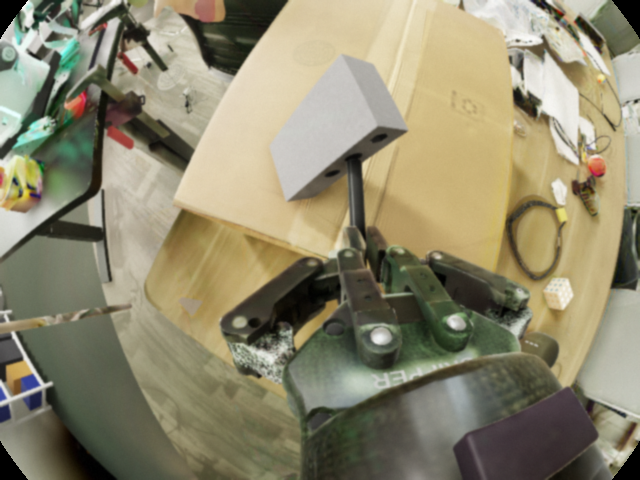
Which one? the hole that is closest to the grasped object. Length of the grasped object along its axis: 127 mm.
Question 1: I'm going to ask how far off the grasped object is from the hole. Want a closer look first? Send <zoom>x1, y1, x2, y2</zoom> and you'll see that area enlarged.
<zoom>300, 130, 400, 230</zoom>
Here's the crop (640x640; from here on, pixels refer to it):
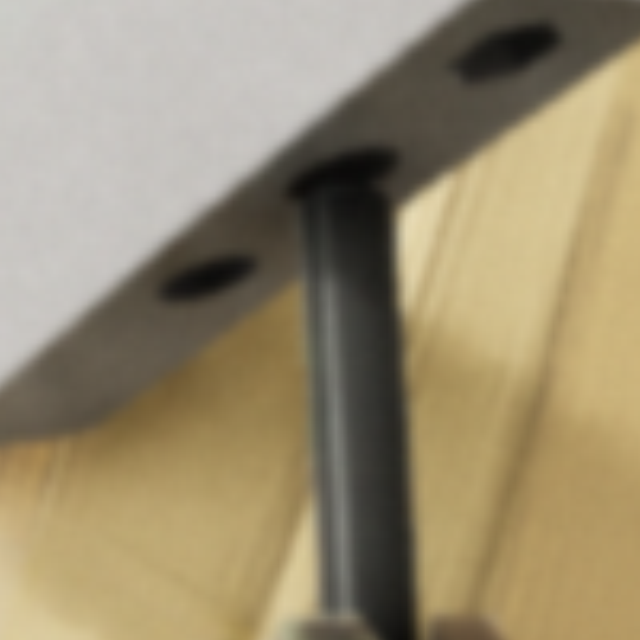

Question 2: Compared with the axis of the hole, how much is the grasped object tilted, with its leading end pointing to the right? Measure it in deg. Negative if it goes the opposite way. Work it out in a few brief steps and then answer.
Leading end at (345, 192)
30 mm back along its center line: (363, 464)
If it were straight, that would be at (441, 447)
The difference has a component of 79.9 px to the left
At about 9.46 px/mm, that's 79.9 / 9.46 = 8.4 mm
Its tail end leans asin(8.4 / 30) = 16° that way, so its leading end points to the right
So: 16

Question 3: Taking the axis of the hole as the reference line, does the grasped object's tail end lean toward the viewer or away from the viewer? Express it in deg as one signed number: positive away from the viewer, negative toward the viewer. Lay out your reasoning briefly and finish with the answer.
If it were straight, the grasped object would be seen about 71° from end-on
It's seen about 73° from end-on
Its tail end leans 73 - 71 = 2° away from the viewer, so its leading end points toward the viewer
So: 2

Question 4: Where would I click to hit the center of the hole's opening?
(342, 176)

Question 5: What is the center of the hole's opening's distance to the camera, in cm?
18.2 cm

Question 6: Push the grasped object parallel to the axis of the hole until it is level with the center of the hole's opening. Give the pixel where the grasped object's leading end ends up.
(341, 183)
